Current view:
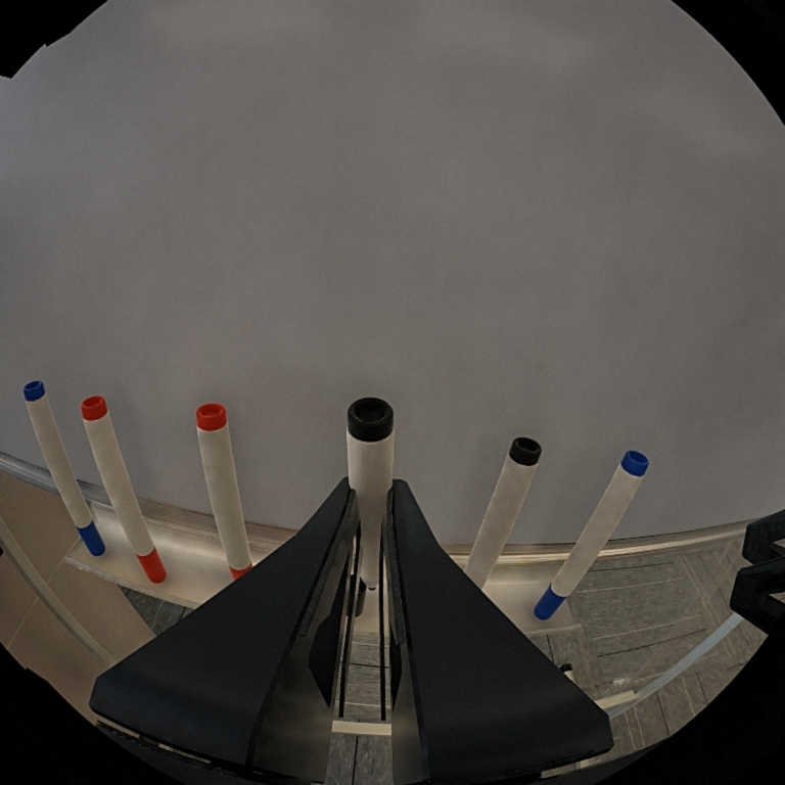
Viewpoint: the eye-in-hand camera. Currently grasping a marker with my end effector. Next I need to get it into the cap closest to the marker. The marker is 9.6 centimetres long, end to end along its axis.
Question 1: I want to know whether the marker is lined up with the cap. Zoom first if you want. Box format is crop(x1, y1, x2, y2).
crop(330, 530, 440, 640)
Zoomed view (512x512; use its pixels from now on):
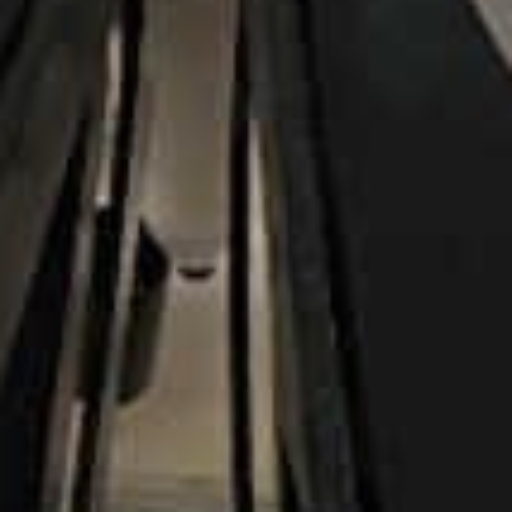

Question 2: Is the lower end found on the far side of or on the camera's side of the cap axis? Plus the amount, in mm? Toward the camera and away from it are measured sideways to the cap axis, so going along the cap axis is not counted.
Camera's side, 3.1 mm

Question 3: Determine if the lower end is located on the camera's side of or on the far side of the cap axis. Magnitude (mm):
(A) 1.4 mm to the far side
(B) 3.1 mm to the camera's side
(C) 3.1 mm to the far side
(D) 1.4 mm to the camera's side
B

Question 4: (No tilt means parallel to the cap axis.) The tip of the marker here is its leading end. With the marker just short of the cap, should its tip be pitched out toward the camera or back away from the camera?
Out toward the camera

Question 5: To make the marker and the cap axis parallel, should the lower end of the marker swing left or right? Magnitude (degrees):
Left, 4.0 degrees

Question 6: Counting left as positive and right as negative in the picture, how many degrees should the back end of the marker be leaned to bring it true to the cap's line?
-4.0°

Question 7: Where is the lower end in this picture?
[196, 274]

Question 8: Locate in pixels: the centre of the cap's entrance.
[113, 250]

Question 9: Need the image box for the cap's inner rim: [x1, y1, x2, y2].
[63, 210, 162, 291]

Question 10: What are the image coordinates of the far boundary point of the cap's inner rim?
[118, 210]

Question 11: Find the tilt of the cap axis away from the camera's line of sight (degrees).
32.7 degrees

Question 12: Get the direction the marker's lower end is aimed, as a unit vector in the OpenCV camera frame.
[-0.04, 0.80, 0.61]

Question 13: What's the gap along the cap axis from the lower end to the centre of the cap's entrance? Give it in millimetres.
2.6 mm

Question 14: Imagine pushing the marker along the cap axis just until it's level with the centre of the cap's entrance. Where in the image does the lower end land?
[194, 288]

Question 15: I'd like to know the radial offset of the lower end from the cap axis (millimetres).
8.1 mm
